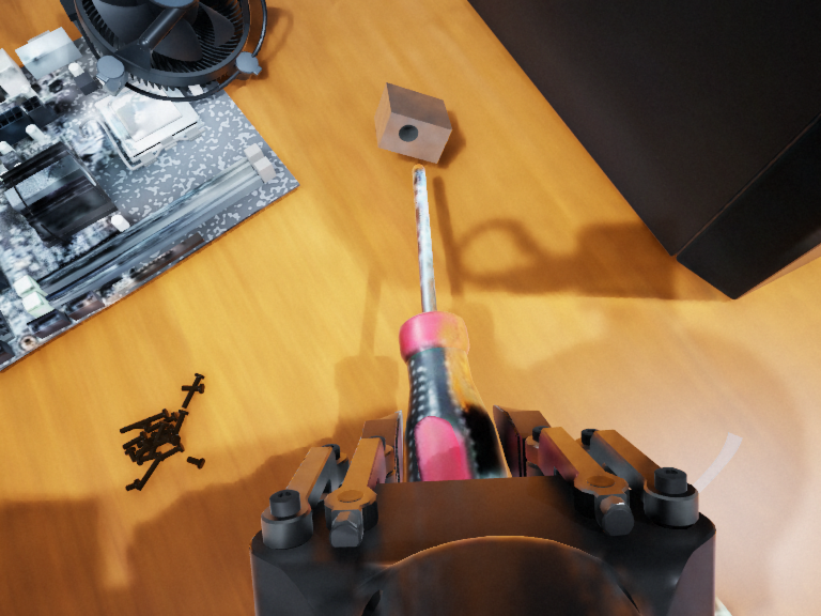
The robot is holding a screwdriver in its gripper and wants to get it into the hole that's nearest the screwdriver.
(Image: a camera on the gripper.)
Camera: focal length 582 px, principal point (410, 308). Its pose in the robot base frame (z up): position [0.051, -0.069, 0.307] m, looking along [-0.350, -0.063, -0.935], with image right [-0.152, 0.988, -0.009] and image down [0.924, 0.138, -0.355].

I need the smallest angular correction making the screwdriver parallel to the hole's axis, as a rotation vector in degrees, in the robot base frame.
[3, -12, 1]
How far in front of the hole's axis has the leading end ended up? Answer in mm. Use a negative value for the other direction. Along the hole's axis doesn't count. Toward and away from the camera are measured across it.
-9.5
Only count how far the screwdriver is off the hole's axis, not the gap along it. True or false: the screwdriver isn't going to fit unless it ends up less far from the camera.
True
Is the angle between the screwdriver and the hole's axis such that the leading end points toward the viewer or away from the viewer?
Toward
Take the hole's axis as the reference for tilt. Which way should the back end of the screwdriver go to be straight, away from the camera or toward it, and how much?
Toward the camera, 13 degrees.
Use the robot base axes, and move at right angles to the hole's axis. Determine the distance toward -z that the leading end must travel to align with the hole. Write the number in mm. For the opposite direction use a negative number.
-8.5
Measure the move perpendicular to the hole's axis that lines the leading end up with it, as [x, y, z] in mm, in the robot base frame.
[-2.8, -3.5, 8.5]
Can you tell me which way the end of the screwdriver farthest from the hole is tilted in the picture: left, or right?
Left
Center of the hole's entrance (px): (408, 133)
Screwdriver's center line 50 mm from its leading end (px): (428, 244)
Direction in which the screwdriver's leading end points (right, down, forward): [-0.10, -0.85, 0.52]
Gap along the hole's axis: 18.6 mm
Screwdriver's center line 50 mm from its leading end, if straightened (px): (430, 226)
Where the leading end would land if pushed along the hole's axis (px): (414, 148)
